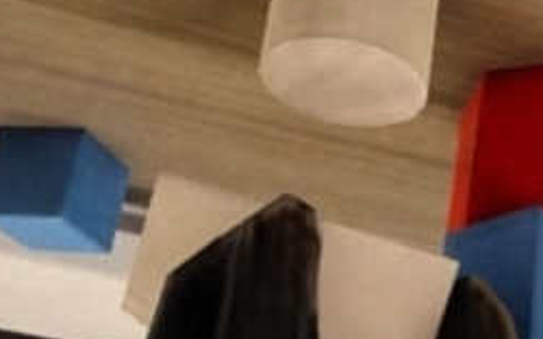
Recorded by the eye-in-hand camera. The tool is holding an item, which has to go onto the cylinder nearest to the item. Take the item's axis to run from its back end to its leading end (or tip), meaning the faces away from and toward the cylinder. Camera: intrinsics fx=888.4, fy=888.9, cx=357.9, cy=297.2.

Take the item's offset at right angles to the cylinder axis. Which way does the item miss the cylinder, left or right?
left

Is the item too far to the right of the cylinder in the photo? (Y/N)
N

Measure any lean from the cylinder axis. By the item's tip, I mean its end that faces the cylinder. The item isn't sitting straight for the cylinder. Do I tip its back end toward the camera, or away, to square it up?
Toward

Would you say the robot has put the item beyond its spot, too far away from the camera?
Yes

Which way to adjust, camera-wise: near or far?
Near.

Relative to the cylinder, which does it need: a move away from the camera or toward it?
toward

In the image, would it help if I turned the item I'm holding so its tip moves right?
No

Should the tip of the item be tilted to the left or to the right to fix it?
The tip should be tilted to the left.
